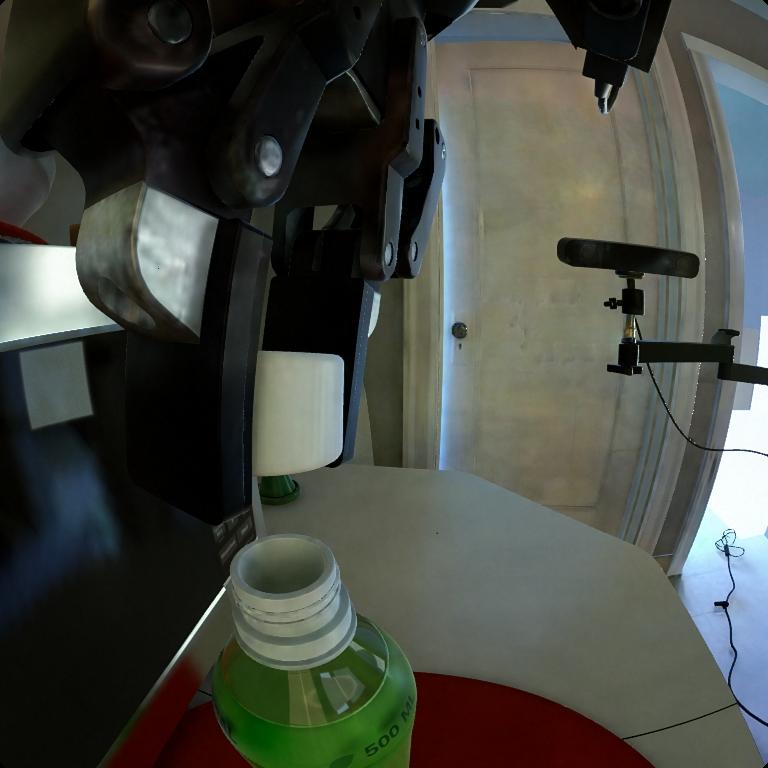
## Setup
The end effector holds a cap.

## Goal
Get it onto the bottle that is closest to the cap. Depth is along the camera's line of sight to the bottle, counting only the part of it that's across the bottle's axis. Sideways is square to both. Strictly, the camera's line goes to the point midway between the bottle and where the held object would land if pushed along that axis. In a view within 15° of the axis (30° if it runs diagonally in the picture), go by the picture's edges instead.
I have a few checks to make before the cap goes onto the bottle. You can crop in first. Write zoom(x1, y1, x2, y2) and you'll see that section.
zoom(0, 290, 450, 740)
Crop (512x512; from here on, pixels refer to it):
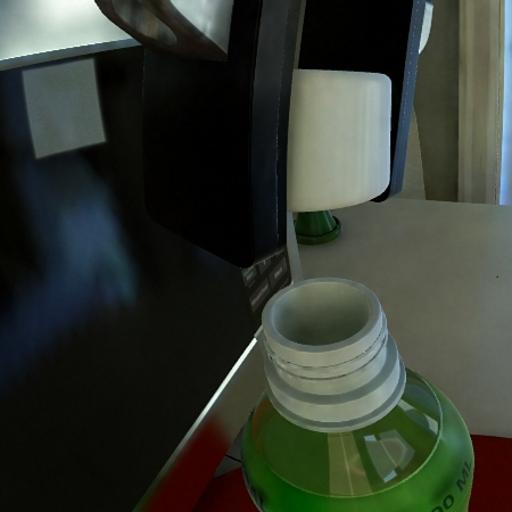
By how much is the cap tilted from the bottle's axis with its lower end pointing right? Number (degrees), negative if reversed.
-6
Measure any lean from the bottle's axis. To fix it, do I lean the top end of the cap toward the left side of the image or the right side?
Left side
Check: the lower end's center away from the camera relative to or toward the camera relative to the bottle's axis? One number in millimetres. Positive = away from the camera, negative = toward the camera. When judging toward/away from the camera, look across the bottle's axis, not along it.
-8.7
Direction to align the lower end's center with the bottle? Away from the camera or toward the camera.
away
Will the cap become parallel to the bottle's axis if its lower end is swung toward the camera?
no
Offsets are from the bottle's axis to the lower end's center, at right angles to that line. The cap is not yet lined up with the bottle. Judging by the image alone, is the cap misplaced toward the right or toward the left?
Toward the left
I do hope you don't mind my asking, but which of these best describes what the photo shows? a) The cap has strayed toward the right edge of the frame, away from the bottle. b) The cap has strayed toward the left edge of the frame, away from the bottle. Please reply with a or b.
b
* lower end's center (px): (292, 185)
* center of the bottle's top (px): (320, 310)
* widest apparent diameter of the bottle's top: 121 px
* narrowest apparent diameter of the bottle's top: 75 px
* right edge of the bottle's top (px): (379, 300)
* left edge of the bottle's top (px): (260, 318)
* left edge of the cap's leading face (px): (197, 184)
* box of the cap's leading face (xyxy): [195, 165, 388, 215]
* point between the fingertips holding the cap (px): (287, 211)
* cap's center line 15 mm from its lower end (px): (292, 86)
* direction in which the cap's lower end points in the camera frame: [-0.04, 1.00, 0.05]
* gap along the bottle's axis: 31.8 mm
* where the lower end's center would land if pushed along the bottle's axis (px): (320, 338)
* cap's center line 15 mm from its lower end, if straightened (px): (281, 88)
